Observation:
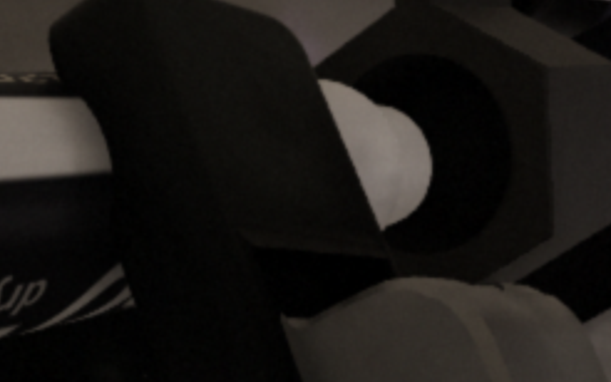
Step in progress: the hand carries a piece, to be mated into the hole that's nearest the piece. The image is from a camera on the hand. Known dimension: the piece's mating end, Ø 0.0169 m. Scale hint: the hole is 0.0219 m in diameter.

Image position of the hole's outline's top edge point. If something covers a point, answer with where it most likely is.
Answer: (404, 54)
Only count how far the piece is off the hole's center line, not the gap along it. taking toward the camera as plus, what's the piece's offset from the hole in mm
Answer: +2.7 mm
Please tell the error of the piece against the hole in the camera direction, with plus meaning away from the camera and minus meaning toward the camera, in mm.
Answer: -2.7 mm
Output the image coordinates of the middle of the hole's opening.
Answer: (418, 154)
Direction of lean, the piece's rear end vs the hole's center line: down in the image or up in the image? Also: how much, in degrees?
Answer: 1° up
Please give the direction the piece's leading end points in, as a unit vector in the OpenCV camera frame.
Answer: [0.45, -0.02, 0.89]
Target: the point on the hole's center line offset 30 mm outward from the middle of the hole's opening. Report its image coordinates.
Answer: (271, 173)
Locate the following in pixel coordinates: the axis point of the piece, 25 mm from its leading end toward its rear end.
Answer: (252, 177)
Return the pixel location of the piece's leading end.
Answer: (375, 165)
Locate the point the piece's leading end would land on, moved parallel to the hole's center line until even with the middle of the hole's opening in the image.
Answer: (441, 156)
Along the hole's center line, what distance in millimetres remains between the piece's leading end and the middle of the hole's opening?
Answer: 14.9 mm
